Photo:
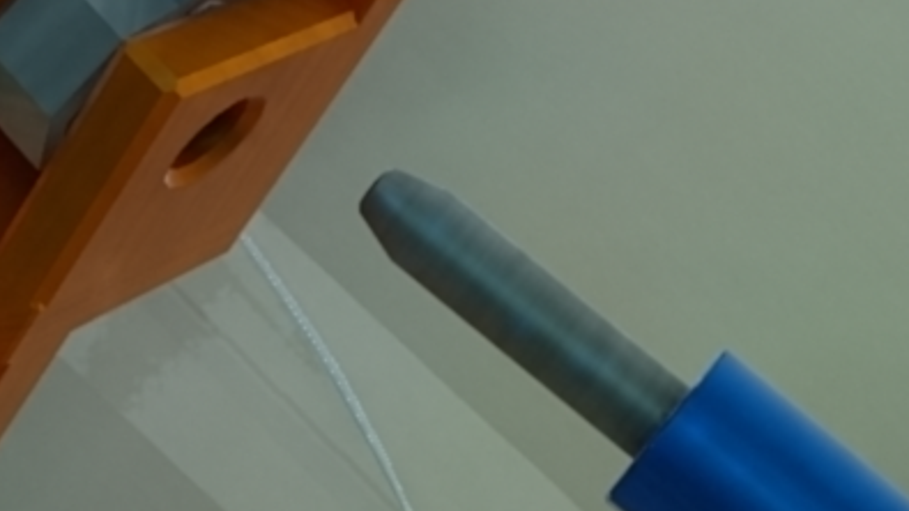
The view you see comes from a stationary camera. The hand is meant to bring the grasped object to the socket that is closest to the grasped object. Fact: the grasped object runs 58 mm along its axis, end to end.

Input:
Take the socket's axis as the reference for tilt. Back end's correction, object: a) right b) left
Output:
b
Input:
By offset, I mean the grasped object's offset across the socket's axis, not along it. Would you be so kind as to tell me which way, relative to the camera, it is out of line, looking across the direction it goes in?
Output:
Away from the camera
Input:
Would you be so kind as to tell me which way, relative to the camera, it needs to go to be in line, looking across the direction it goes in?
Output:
Toward the camera
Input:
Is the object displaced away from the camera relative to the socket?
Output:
Yes
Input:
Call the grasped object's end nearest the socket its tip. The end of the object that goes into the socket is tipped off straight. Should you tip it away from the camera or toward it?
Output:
away
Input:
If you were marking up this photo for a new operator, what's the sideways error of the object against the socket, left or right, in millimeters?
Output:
Right, 5.1 mm
